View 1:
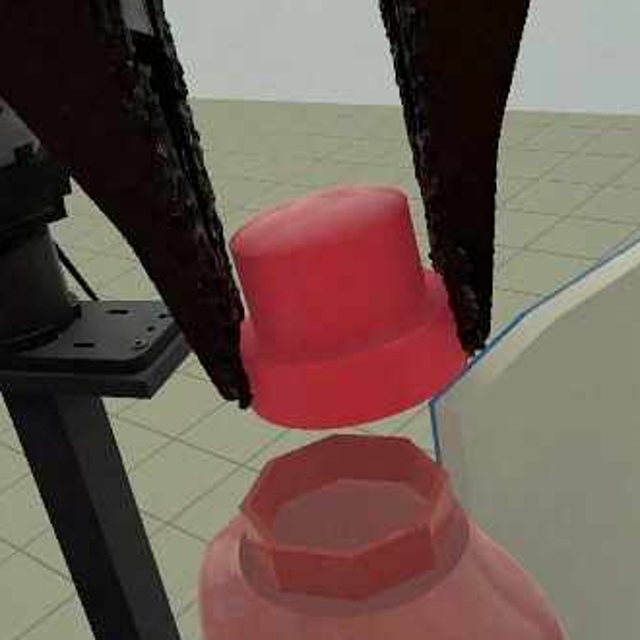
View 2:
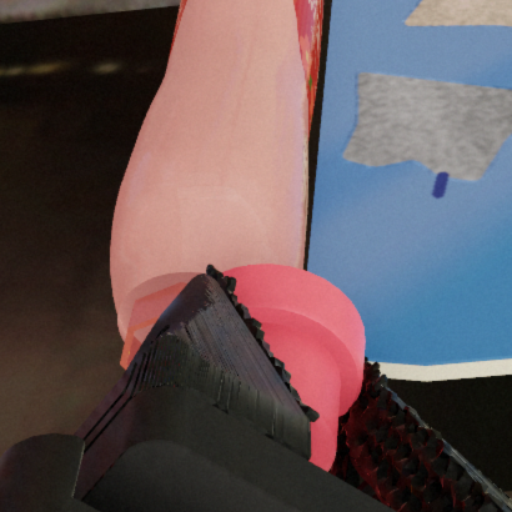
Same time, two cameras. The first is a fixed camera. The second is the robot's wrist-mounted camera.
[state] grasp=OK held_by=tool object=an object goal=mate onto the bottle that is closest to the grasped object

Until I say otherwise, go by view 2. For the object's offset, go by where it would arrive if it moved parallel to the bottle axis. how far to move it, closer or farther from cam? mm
farther, 18.3 mm

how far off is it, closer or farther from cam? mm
closer, 18.3 mm

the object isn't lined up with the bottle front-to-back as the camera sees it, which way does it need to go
back, away from the camera

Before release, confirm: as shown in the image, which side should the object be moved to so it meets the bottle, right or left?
Left

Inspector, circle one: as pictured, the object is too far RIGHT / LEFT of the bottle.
Right

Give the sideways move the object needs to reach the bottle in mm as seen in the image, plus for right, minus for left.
-15.7 mm

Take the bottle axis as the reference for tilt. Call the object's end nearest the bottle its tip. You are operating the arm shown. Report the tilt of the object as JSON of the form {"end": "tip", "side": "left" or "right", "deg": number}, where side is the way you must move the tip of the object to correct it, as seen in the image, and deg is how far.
{"end": "tip", "side": "left", "deg": 2}

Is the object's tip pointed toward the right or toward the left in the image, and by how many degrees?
Toward the right, 2°

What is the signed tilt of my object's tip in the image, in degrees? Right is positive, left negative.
2°

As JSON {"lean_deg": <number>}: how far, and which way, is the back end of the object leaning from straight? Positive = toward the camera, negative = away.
{"lean_deg": 5}

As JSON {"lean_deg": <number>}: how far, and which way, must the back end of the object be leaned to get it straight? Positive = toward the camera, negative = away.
{"lean_deg": -5}

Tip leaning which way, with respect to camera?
Away from the camera.
